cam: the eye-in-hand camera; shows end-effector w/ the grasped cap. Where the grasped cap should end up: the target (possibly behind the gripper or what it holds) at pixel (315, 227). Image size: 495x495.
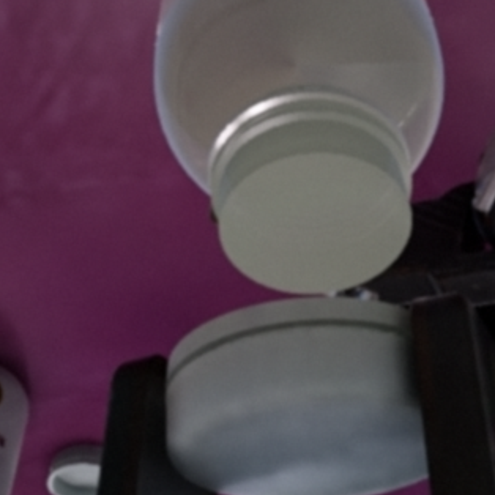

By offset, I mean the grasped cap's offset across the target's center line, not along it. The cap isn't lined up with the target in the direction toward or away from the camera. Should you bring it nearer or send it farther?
Farther
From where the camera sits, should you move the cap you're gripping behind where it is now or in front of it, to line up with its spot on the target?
Behind
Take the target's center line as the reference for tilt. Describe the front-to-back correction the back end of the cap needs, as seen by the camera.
Leaning toward the camera
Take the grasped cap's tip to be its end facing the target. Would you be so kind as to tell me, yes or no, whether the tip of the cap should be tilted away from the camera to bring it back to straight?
Yes
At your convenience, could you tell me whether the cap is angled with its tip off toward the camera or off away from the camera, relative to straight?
Toward
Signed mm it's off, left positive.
3 mm
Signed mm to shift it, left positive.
-3 mm
